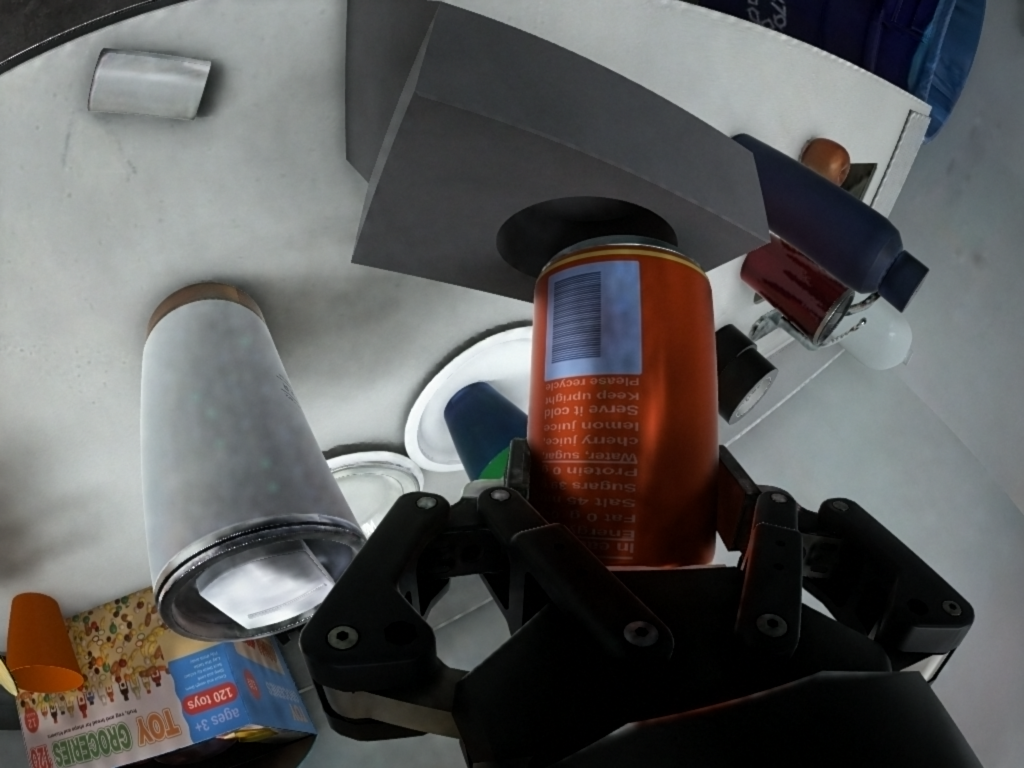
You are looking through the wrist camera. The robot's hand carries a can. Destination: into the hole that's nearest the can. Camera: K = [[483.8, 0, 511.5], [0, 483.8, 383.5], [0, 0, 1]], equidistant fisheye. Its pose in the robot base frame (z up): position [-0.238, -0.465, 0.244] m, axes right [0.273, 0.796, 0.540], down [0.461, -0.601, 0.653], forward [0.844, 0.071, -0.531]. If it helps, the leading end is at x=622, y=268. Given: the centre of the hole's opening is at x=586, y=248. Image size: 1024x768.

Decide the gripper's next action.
Shift the can 13.4 mm left and 6.8 mm to the near side. Then guide it straight in.

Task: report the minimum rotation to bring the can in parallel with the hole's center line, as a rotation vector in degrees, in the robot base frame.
[0, -1, 0]

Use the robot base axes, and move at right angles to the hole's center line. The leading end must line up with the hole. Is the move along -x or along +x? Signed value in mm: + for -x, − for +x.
8.1

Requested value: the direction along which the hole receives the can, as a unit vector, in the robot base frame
[-0.25, 0.65, -0.72]

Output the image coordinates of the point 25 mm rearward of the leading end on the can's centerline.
x=623, y=330

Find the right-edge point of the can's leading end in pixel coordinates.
x=693, y=270

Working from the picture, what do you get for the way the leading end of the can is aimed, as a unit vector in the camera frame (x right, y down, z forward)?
[0.07, -0.98, 0.21]

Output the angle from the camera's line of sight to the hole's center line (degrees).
61

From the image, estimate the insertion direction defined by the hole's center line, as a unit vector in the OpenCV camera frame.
[0.06, -0.97, 0.22]

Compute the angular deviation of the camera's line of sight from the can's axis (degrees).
64

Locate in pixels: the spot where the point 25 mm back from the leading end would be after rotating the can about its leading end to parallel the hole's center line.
x=623, y=330

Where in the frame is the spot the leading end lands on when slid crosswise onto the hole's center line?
x=586, y=259

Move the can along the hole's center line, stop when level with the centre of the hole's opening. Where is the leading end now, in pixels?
x=622, y=257
